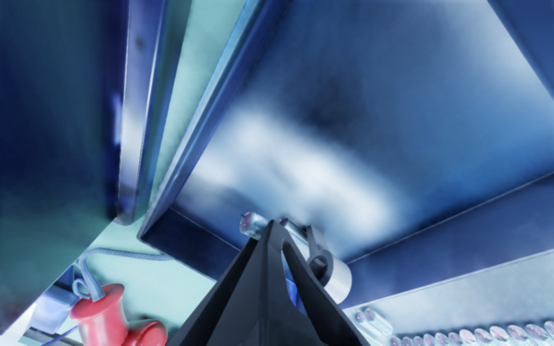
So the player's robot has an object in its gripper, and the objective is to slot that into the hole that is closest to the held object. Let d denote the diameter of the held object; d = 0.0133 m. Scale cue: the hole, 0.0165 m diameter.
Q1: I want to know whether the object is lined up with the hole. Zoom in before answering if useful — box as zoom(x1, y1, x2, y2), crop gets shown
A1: zoom(230, 170, 350, 290)
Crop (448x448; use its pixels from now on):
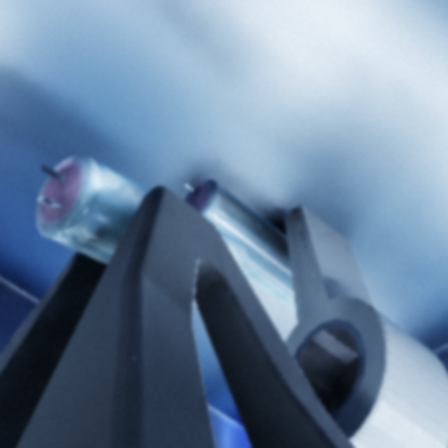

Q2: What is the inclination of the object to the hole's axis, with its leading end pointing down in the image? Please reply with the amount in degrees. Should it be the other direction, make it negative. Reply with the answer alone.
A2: -6

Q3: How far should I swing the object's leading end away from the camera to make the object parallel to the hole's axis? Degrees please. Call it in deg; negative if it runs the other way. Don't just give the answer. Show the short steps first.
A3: If it were straight, the object would be seen about 61° from end-on
It's seen about 43° from end-on
Its tail end leans 61 - 43 = 18° towards the camera, so its leading end points away from the camera
Answer: -18

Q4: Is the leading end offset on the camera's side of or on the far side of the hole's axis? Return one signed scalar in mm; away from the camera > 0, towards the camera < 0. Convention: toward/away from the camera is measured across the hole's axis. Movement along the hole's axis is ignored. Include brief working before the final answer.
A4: Leading end at (223, 276), hole at (324, 371)
Gap along the axis ≈ 23.7 mm
Pushed straight in, it lands at (313, 339)
Its miss has a component of 24.8 px away from the camera
Scale that way ≈ 3.59 px/mm
Offset = 24.8 / 3.59 = 6.9 mm
Answer: 6.9
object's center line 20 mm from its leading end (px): (150, 239)
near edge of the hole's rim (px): (352, 391)
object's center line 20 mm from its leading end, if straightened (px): (142, 218)
